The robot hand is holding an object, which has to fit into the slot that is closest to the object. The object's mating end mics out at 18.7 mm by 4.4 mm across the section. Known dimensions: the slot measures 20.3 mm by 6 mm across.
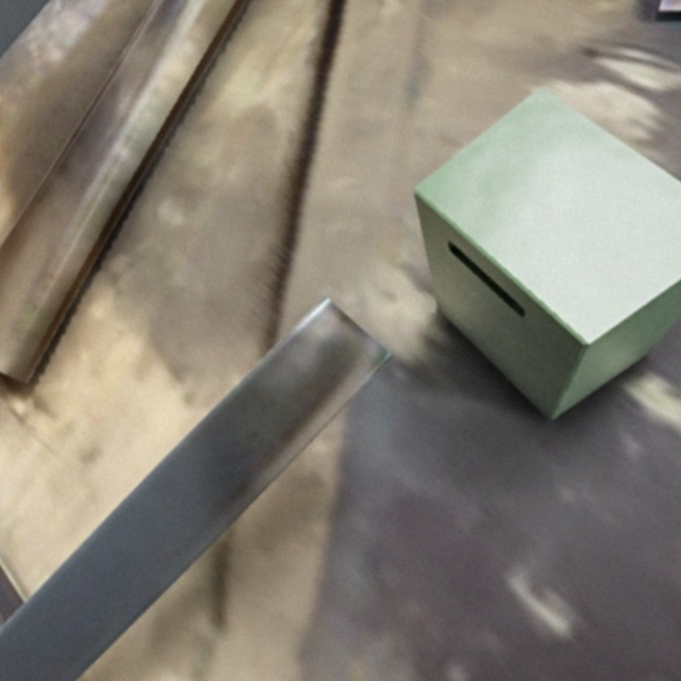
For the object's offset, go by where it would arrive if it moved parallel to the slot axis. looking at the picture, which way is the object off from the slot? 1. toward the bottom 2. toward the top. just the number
2
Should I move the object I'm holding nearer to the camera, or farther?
I should move it farther.
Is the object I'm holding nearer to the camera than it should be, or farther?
It's nearer than it should be.
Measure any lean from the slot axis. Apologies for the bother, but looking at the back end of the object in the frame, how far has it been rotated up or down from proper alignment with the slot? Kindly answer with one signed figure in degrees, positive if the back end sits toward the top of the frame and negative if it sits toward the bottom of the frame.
-8°
